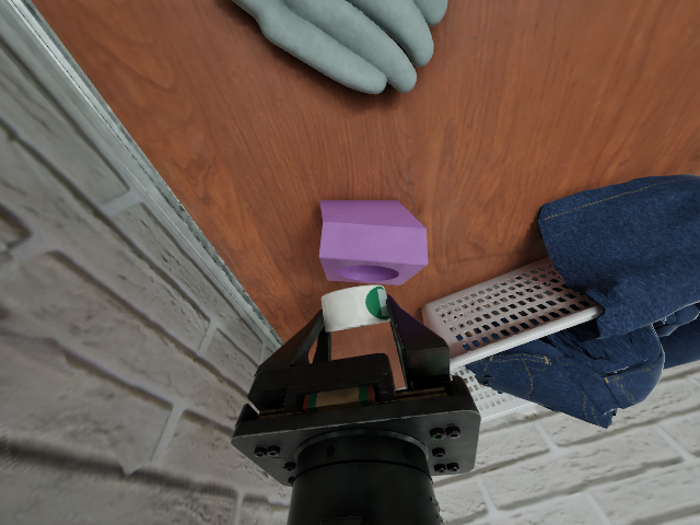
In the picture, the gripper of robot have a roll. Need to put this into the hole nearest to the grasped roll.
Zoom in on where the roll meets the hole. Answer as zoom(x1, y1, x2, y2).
zoom(260, 200, 420, 360)
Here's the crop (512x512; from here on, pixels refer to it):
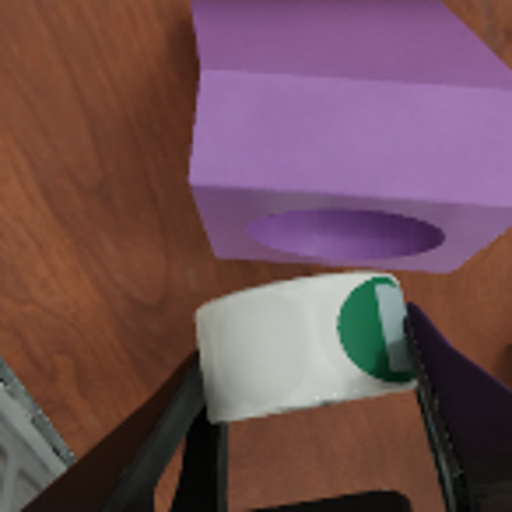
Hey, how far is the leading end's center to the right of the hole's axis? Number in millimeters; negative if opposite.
-12.4
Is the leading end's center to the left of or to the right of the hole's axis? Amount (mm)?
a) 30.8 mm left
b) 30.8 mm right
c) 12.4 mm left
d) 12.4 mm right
c
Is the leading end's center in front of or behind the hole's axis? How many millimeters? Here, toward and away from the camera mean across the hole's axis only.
Hard to tell from this view: probably between 15.0 mm in front and 1.0 mm behind. A closer look or another angle would help.
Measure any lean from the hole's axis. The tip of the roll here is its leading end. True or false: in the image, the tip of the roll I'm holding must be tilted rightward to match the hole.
True
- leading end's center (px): (296, 296)
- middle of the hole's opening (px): (344, 237)
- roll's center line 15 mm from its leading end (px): (306, 353)
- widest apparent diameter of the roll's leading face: 205 px
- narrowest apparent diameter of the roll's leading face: 32 px
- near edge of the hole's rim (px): (349, 208)
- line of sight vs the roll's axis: 81°
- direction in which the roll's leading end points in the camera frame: [-0.16, -0.94, 0.29]
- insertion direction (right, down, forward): [0.06, -0.95, 0.30]
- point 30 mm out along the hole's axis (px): (340, 346)
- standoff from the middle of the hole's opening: 18.5 mm
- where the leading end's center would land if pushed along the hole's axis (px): (300, 228)
